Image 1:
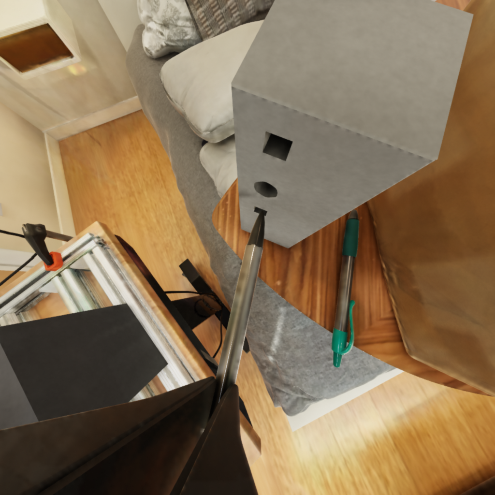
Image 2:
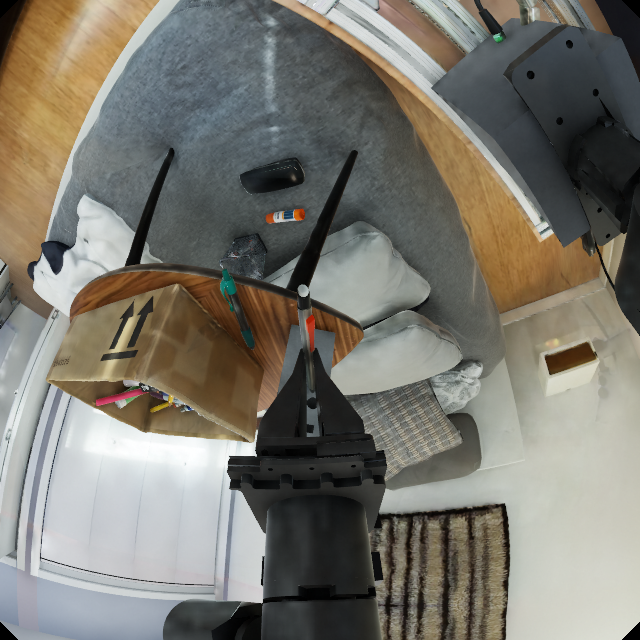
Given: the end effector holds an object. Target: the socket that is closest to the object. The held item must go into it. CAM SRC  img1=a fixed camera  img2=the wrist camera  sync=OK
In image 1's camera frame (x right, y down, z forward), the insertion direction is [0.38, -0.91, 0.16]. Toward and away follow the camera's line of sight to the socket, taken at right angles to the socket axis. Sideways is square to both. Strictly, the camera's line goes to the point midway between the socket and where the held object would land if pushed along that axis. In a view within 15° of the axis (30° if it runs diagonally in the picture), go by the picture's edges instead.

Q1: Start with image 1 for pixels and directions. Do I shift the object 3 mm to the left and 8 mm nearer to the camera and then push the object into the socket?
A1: Not yet. Tilt the object's rear end 10 degrees to the left and 3 degrees further from the camera, pivoting on its leading end. Then make that move, and slide it straight in.
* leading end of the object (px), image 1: (262, 211)
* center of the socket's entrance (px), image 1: (265, 190)
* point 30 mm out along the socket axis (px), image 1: (239, 250)
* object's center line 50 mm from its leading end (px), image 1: (239, 315)
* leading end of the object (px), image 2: (312, 392)
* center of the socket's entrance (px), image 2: (312, 403)
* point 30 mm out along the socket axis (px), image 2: (317, 391)
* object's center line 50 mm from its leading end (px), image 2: (310, 371)
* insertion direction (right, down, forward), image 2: [-0.16, 0.57, 0.80]
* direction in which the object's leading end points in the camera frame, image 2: [0.01, 0.56, 0.83]
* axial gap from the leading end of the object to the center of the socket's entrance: 7 mm
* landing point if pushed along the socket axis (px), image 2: (311, 395)
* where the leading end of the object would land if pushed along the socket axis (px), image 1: (267, 199)

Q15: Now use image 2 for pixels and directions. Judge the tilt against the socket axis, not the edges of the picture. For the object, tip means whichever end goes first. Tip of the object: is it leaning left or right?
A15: Right.

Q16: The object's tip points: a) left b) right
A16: b

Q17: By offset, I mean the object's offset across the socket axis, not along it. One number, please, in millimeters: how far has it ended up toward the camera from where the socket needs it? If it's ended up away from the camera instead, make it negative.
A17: -8 mm
